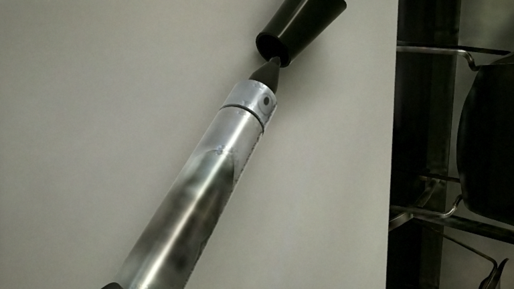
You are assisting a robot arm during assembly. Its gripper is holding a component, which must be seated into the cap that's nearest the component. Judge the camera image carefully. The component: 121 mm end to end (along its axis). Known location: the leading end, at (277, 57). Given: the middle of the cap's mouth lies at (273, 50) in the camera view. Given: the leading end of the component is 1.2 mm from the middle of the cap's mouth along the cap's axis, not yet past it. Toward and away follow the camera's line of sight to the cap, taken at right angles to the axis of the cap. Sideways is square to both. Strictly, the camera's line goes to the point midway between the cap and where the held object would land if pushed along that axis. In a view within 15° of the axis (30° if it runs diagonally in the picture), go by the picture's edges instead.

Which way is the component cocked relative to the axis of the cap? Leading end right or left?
left
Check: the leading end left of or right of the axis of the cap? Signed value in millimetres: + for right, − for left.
3.1
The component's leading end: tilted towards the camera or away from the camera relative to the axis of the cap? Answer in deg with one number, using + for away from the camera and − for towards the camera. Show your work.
If it were straight, the component would be seen about 55° from end-on
It's seen about 40° from end-on
Its rear end leans 55 - 40 = 15° towards the camera, so its leading end points away from the camera
Answer: 15
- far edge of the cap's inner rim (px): (265, 58)
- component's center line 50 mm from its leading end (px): (222, 155)
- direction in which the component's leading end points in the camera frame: [0.35, -0.69, 0.63]
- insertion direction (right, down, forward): [0.58, -0.70, 0.42]
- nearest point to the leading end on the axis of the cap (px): (271, 52)
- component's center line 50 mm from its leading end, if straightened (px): (188, 155)
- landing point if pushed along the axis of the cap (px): (279, 55)
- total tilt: 18°
